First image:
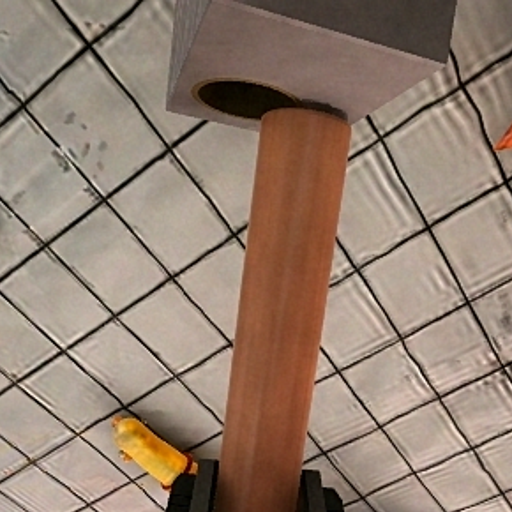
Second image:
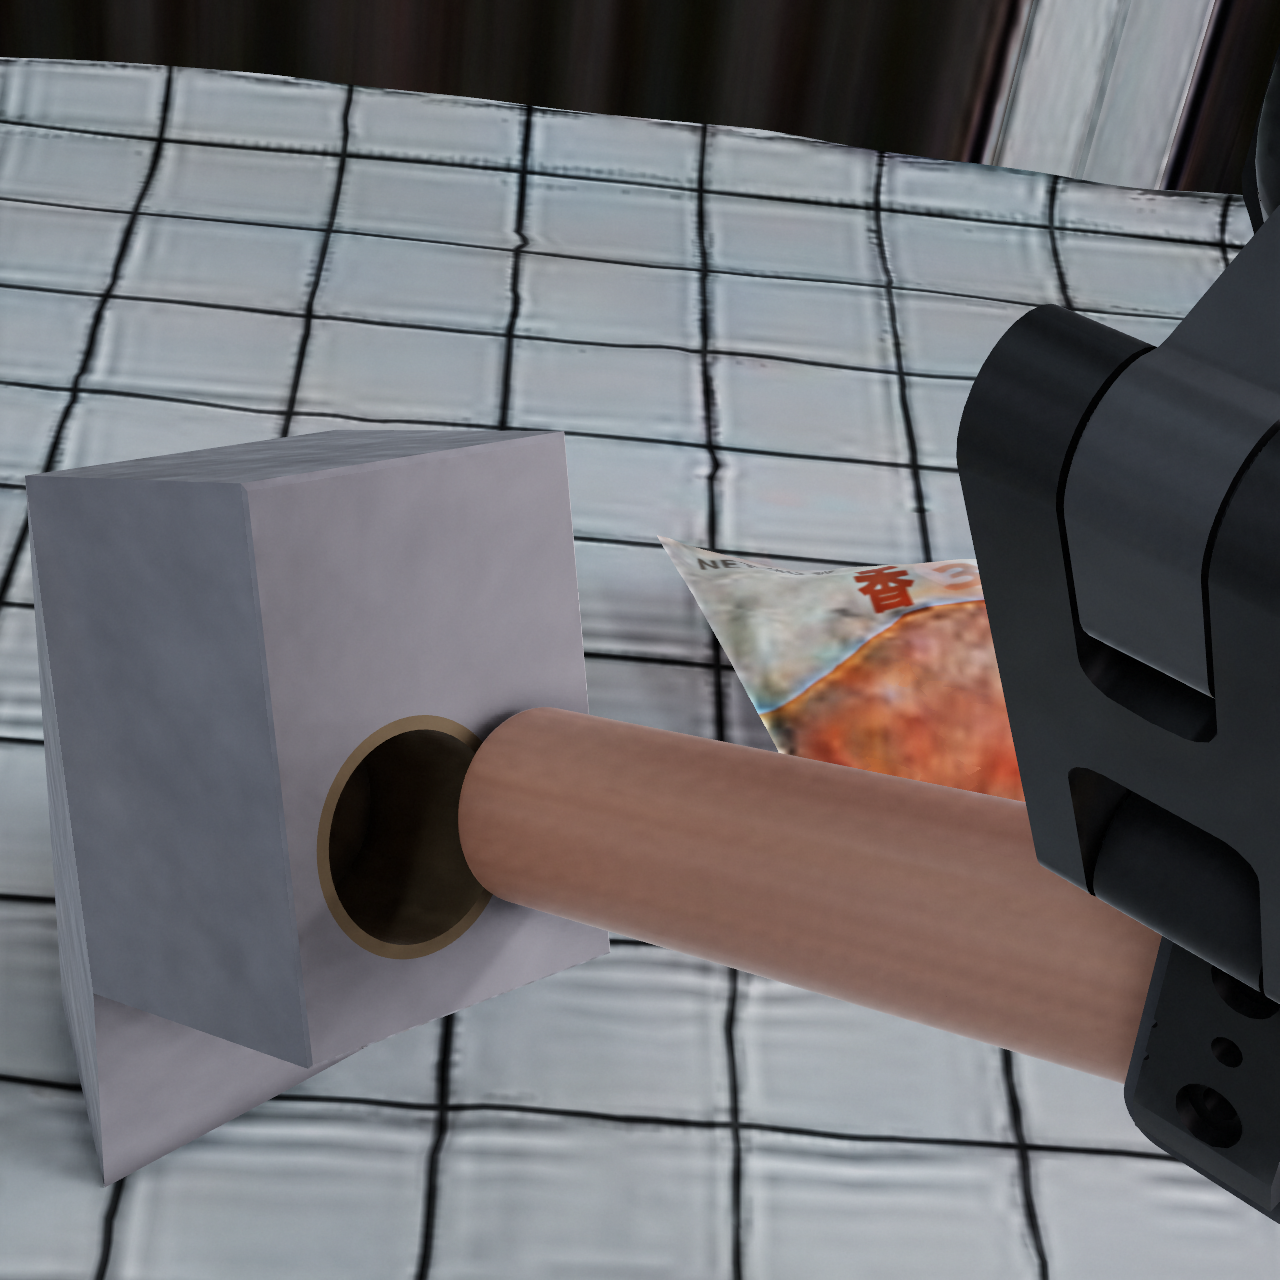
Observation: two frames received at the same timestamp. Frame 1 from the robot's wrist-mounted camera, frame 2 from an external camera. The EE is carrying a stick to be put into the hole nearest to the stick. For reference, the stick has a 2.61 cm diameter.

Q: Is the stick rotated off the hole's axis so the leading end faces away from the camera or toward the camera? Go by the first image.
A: Toward

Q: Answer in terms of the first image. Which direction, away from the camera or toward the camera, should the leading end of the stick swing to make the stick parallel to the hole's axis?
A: Away

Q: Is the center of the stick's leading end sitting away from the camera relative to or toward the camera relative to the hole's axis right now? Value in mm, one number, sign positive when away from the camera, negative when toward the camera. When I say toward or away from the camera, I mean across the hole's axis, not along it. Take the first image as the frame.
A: 4.4

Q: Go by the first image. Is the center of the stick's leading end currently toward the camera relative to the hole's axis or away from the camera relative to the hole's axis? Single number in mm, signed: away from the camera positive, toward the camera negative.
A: 4.4

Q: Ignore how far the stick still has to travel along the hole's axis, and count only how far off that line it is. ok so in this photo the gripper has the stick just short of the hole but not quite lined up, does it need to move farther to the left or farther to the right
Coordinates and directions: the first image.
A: farther to the left

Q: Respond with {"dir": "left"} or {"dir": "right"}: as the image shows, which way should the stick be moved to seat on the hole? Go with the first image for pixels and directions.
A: {"dir": "left"}

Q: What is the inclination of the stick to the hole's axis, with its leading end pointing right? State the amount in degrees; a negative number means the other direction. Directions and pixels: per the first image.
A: 0
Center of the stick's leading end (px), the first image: (307, 121)
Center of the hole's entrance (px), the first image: (247, 101)
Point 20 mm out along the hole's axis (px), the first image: (239, 176)
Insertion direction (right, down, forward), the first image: [0.13, -0.98, -0.12]
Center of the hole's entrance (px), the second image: (417, 837)
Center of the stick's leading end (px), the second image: (528, 803)
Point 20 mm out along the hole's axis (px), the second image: (520, 859)
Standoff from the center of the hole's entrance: 1.5 mm
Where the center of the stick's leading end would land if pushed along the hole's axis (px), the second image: (521, 802)
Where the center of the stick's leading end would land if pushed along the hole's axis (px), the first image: (307, 115)
